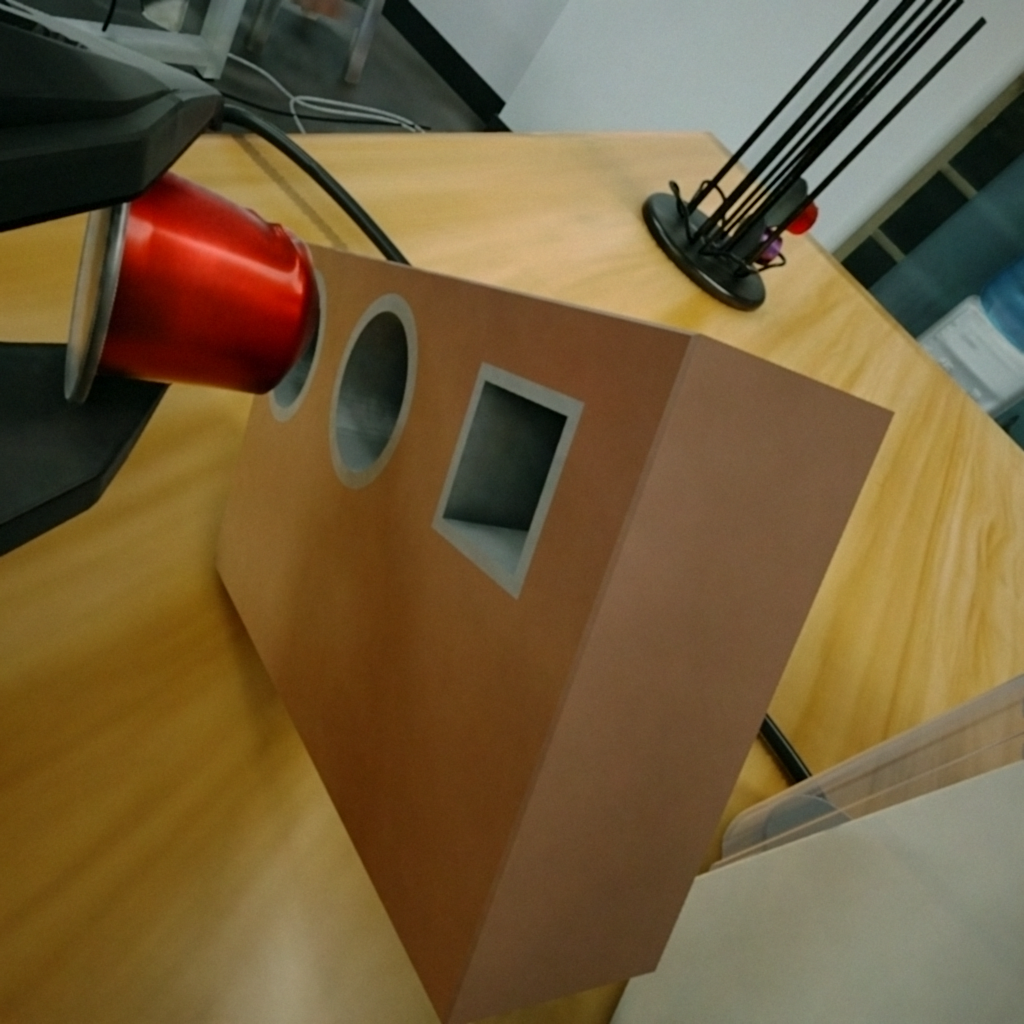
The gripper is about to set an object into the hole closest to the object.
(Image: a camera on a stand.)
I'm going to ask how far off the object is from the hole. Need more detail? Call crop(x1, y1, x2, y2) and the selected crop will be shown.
crop(0, 0, 590, 590)
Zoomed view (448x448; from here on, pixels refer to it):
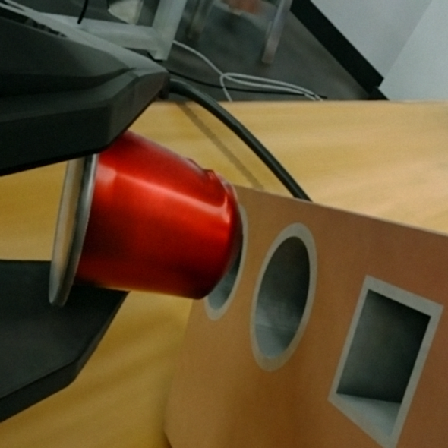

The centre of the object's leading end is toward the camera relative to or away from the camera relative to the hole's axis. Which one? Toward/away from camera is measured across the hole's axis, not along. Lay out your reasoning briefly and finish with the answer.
Leading end at (231, 243), hole at (280, 297)
Gap along the axis ≈ 17.4 mm
Pushed straight in, it lands at (311, 266)
Its miss has a component of 23.0 px toward the camera
Scale that way ≈ 1.88 px/mm
Offset = 23.0 / 1.88 = 12.2 mm
Answer: toward

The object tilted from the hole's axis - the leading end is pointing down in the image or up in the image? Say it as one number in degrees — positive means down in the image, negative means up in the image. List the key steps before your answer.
Leading end at (231, 243)
20 mm back along its center line: (120, 211)
If it were straight, that would be at (120, 211)
The difference has a component of 0.9 px down in the image
At about 5.85 px/mm, that's 0.9 / 5.85 = 0.2 mm
Its back end leans asin(0.2 / 20) = 1° that way, so its leading end points up in the image
Answer: -1
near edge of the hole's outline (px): (305, 306)
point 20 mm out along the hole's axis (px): (192, 275)
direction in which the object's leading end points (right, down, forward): [0.81, 0.13, 0.57]
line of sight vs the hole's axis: 67 degrees
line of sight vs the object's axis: 72 degrees
